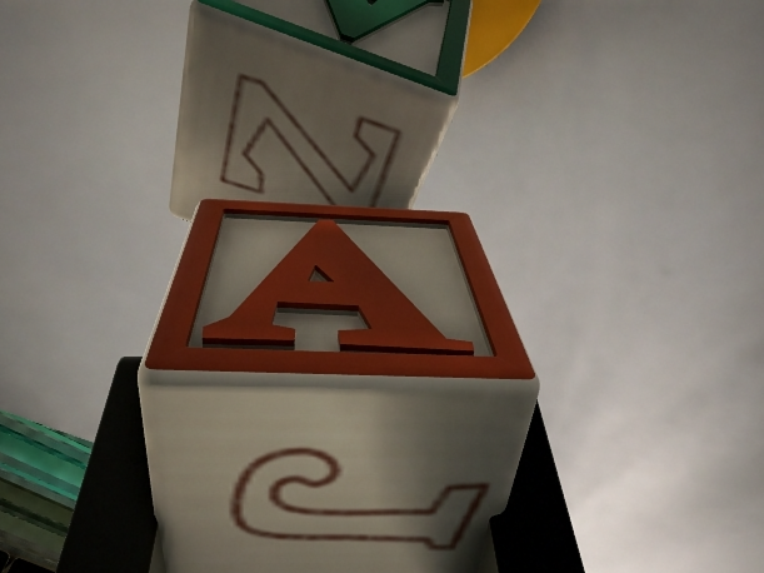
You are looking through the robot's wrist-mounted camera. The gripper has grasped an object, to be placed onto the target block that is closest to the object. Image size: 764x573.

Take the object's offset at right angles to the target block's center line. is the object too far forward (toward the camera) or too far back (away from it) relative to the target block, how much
too far back, 11 mm

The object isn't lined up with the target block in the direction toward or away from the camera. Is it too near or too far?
Too far

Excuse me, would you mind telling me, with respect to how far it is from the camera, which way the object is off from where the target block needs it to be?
Too far from the camera

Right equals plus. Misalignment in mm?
10 mm

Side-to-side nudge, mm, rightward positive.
-10 mm

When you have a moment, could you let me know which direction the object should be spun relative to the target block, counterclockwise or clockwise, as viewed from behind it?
Clockwise

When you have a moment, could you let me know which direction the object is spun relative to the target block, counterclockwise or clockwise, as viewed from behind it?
Counterclockwise

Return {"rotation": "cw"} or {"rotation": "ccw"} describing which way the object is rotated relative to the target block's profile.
{"rotation": "ccw"}

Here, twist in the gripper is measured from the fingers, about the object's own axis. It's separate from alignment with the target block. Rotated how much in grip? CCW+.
-2.2°

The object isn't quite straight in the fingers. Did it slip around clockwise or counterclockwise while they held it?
It slipped around clockwise, 2.2 degrees.

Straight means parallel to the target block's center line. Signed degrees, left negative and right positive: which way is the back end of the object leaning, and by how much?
+8.4°

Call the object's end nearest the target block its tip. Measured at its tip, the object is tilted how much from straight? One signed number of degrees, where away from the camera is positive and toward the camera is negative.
+15.1°

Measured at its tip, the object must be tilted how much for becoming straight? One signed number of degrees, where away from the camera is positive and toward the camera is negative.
-15.1°

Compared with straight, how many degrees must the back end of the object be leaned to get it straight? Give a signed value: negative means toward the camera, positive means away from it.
+15.1°
